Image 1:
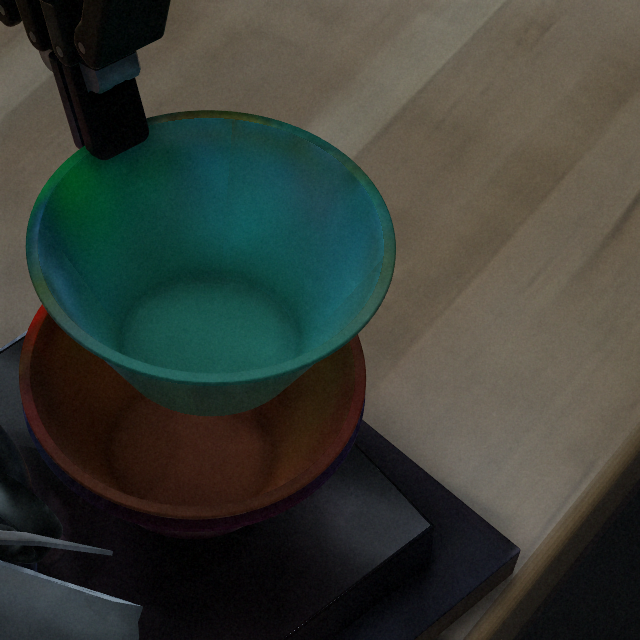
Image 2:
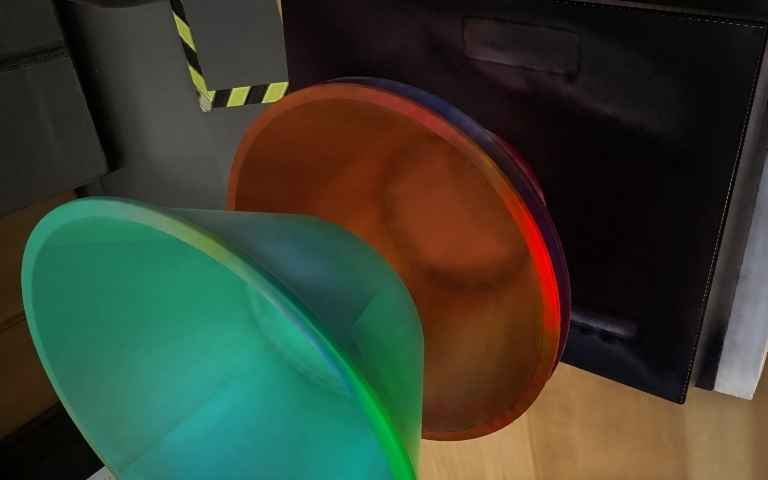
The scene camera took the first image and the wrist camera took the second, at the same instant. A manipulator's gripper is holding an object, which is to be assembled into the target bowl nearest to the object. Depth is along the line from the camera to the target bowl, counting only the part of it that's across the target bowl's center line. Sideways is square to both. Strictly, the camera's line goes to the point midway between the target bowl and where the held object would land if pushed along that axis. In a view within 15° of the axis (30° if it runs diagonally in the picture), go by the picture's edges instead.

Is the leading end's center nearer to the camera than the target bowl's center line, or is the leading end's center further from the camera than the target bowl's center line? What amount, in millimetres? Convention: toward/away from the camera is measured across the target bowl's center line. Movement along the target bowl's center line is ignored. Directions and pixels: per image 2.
5.4 mm further
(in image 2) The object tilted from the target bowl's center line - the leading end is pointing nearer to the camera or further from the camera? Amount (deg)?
1° further
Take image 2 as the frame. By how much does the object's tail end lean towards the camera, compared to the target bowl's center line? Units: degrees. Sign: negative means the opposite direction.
1
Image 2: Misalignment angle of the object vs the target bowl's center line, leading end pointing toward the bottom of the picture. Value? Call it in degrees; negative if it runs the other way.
-3
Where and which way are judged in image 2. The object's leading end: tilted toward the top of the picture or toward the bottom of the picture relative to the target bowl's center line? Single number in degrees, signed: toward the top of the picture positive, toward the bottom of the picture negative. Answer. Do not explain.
3
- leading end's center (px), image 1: [209, 347]
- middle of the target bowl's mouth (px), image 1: [193, 370]
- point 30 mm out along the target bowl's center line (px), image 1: [194, 318]
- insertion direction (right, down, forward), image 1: [-0.06, 0.60, 0.80]
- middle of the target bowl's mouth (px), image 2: [369, 278]
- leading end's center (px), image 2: [331, 308]
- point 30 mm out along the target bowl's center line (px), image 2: [307, 329]
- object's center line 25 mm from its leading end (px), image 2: [280, 357]
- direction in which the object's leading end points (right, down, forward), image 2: [0.50, -0.46, 0.73]
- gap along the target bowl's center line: 14.2 mm
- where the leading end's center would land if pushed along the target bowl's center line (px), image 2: [359, 285]
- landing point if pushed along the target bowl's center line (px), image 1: [208, 371]
